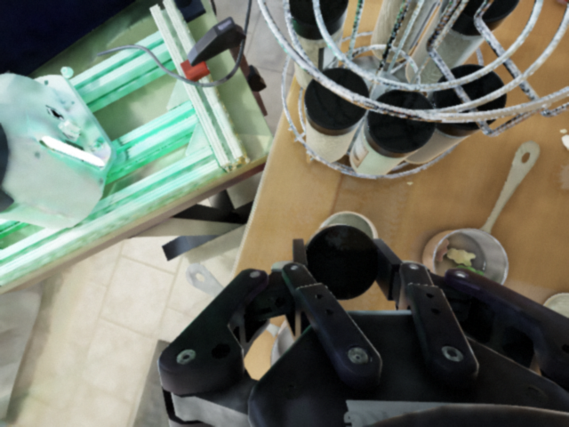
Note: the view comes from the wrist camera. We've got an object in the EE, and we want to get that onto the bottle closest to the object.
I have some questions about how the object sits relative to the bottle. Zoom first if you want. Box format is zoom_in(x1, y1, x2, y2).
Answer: zoom_in(270, 180, 390, 300)
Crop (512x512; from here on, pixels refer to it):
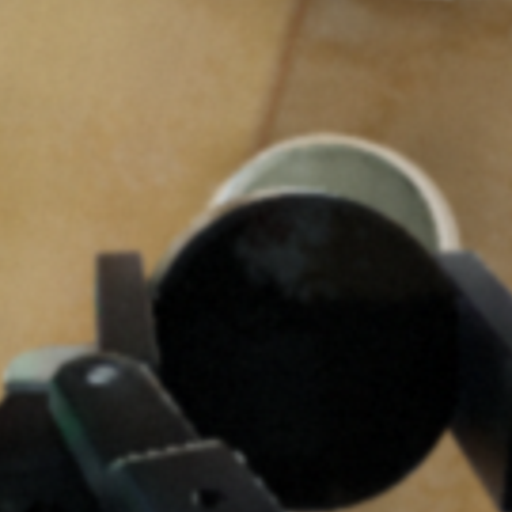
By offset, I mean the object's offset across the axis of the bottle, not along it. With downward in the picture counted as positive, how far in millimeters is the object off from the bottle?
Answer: +11 mm
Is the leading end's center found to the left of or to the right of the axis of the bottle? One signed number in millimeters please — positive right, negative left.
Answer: -11
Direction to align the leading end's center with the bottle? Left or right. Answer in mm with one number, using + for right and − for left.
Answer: 11
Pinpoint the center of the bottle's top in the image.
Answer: (328, 253)
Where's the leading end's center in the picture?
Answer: (287, 338)
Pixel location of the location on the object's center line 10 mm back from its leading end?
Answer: (301, 351)
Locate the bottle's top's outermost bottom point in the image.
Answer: (330, 358)
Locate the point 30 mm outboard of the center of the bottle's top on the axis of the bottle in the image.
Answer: (354, 260)
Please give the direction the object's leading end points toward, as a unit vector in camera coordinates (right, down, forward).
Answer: [0.00, -0.01, 1.00]
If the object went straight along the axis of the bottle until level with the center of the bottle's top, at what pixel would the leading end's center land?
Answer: (268, 316)
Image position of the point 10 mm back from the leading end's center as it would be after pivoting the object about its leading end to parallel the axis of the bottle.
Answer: (293, 346)
